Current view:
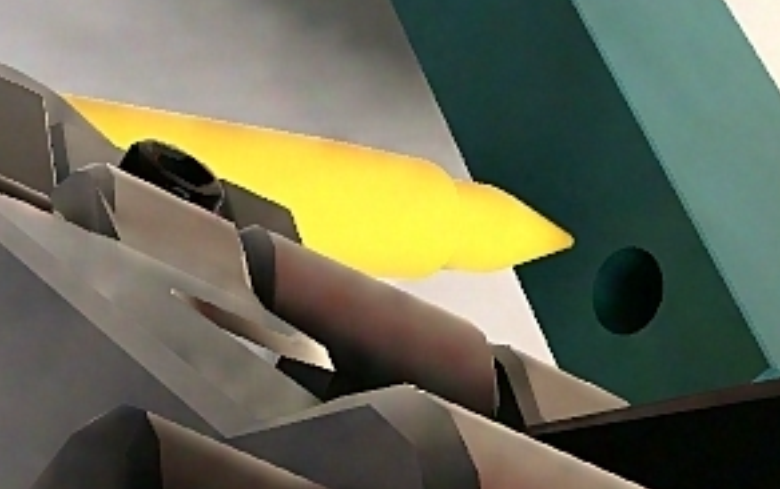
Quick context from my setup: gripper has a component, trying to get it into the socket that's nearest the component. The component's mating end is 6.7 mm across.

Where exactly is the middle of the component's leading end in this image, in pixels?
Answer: x=570, y=241
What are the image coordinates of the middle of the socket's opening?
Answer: x=627, y=290
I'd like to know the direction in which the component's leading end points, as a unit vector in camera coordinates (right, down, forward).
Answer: [0.74, 0.19, 0.65]
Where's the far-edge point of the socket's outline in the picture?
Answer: x=594, y=279
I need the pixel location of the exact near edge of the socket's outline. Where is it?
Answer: x=660, y=302
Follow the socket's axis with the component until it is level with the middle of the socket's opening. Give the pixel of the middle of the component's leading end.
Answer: x=588, y=247
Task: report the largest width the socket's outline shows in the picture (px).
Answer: 89
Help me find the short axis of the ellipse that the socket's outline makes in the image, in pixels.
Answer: 69
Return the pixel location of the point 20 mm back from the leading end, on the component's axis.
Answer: x=428, y=221
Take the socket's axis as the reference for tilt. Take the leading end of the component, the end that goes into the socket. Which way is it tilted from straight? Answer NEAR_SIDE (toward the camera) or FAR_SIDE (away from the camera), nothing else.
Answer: FAR_SIDE
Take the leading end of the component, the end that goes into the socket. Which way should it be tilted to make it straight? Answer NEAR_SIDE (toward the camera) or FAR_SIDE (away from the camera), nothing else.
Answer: NEAR_SIDE
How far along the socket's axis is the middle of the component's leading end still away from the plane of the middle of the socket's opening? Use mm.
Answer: 2 mm
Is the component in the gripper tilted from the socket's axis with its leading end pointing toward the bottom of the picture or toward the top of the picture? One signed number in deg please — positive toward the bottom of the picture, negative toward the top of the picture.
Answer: -7
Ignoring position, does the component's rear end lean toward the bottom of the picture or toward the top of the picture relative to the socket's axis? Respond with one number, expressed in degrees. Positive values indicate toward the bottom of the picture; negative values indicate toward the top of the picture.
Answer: 7
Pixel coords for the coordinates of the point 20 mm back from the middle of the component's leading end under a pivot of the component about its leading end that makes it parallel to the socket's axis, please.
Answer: x=413, y=185
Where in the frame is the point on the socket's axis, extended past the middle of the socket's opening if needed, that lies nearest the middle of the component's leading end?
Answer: x=609, y=284
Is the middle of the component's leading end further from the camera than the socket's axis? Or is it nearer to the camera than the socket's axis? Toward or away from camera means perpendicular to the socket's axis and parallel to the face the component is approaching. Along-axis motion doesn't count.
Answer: Further
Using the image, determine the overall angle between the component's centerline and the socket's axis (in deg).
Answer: 11
